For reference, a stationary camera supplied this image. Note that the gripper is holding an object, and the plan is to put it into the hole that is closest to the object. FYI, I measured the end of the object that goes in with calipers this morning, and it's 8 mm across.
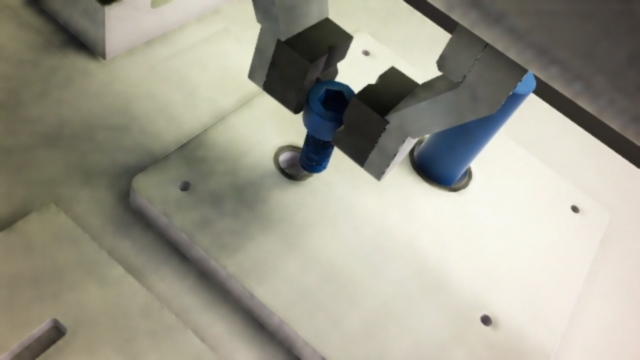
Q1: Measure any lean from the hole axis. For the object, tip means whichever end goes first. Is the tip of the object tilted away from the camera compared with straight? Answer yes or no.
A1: yes
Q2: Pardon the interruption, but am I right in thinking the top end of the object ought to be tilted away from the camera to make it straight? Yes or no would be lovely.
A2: Yes
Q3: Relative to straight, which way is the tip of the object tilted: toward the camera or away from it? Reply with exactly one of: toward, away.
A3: away
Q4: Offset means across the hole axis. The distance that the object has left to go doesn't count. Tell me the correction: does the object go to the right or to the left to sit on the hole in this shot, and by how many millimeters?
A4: To the left, 4.7 millimeters
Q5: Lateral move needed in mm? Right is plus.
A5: -4.7 mm
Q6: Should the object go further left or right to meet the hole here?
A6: left
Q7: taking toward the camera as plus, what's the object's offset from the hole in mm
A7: +2.1 mm
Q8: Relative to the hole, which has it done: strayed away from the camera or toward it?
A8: toward
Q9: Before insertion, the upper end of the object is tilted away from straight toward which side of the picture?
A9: Left
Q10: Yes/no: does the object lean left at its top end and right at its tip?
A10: yes
